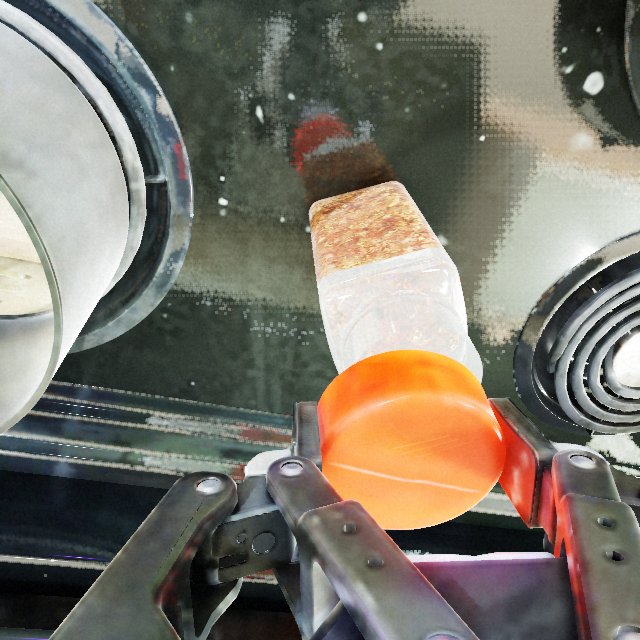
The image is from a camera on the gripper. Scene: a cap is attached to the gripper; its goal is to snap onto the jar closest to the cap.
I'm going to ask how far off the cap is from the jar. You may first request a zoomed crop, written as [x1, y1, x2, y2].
[210, 140, 520, 450]
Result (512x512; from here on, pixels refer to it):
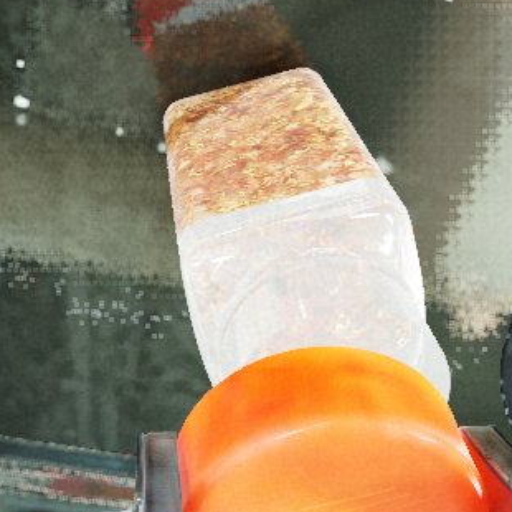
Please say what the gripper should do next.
Shift the cap 8.9 mm to the right and 8.7 mm away from the viewer. Then guide it straight on.
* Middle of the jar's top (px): (339, 403)
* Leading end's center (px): (313, 460)
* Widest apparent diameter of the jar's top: 227 px
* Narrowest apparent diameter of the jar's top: 171 px
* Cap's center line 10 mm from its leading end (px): (322, 497)
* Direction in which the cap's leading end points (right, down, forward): [-0.04, -0.52, 0.85]
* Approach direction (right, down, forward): [-0.06, -0.53, 0.85]
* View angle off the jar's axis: 41°
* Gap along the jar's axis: 23.8 mm
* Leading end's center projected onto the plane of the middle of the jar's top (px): (292, 386)
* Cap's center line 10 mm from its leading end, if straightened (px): (323, 497)
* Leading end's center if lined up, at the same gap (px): (365, 478)
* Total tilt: 2°
